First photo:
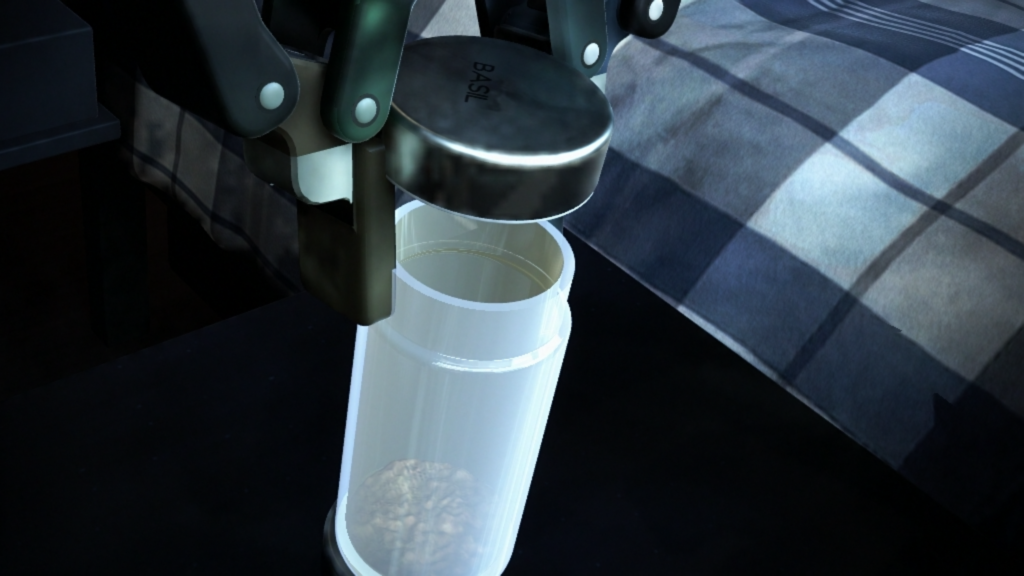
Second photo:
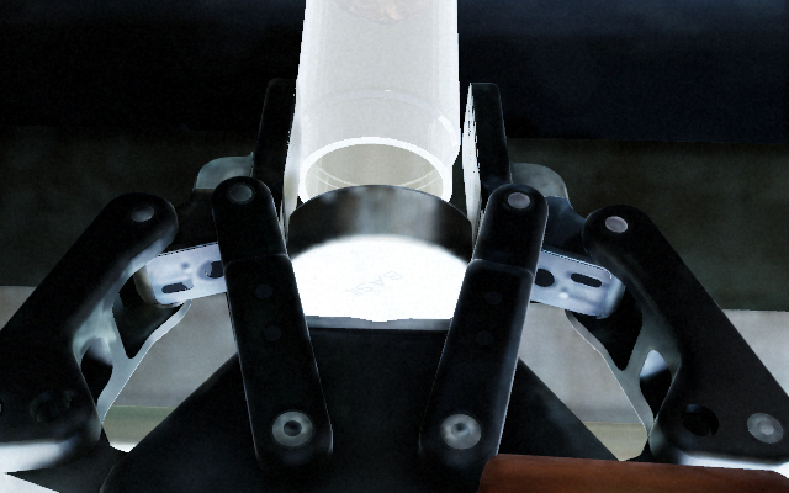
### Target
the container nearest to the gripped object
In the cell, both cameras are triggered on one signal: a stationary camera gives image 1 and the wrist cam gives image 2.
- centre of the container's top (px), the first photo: [478, 247]
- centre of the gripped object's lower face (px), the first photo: [483, 154]
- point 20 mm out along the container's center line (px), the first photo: [493, 159]
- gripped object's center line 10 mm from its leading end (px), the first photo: [493, 108]
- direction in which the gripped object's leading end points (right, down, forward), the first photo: [-0.20, 0.77, 0.61]
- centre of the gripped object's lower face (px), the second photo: [379, 238]
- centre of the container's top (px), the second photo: [374, 188]
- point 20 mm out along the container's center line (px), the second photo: [370, 257]
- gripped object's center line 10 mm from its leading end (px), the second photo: [378, 277]
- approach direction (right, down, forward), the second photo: [0.03, -0.83, 0.55]
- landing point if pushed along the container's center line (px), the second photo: [382, 177]
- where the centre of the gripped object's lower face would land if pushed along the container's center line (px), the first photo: [470, 232]
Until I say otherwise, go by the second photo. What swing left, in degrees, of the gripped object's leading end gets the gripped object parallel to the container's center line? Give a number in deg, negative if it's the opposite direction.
0
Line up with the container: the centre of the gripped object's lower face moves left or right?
left
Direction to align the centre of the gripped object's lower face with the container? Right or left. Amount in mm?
1.8 mm left
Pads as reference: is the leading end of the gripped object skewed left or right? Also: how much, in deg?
0°
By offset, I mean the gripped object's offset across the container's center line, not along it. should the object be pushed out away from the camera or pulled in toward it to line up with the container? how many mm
pushed out away from the camera, 4.6 mm
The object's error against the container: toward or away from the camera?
Toward
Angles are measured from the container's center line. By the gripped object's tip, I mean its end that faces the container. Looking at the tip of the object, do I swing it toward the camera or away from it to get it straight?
Away
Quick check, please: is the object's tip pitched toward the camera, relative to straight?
Yes
